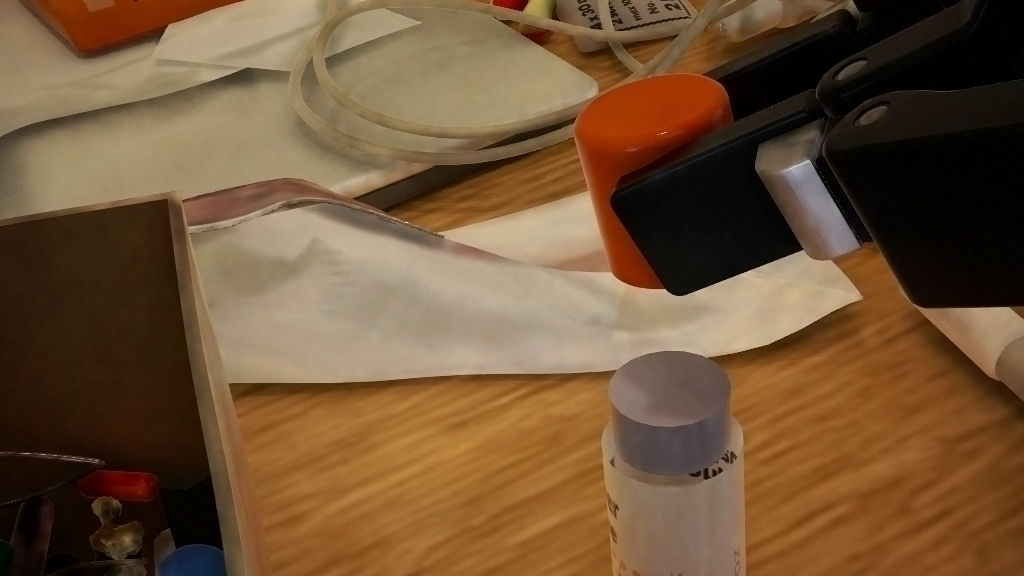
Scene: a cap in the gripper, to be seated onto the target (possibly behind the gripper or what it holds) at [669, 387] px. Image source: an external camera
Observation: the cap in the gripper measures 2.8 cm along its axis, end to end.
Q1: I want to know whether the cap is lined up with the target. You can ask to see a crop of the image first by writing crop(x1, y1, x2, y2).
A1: crop(450, 10, 960, 520)
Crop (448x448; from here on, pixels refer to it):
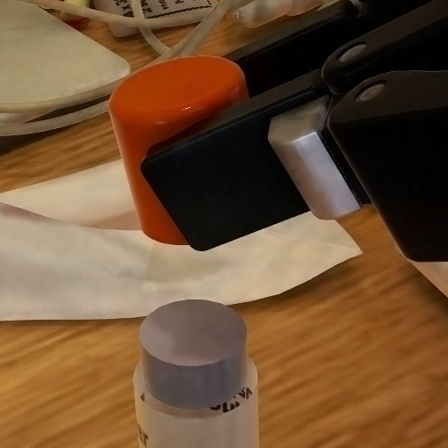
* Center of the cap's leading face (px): x=205, y=209
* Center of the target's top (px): x=192, y=331
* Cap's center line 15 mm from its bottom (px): x=189, y=143
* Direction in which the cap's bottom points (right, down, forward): [0.26, 0.84, 0.48]
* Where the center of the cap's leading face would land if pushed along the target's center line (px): x=208, y=292
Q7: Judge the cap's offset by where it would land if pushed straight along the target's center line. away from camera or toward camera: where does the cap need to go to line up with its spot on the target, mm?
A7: toward camera, 12.9 mm
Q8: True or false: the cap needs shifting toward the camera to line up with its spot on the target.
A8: True
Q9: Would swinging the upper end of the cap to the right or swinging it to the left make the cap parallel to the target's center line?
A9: Right
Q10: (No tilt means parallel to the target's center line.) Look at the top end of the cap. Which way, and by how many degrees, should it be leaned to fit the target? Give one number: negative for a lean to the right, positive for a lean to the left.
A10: -10°
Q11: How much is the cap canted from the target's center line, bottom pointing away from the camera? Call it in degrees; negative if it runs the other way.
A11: -4
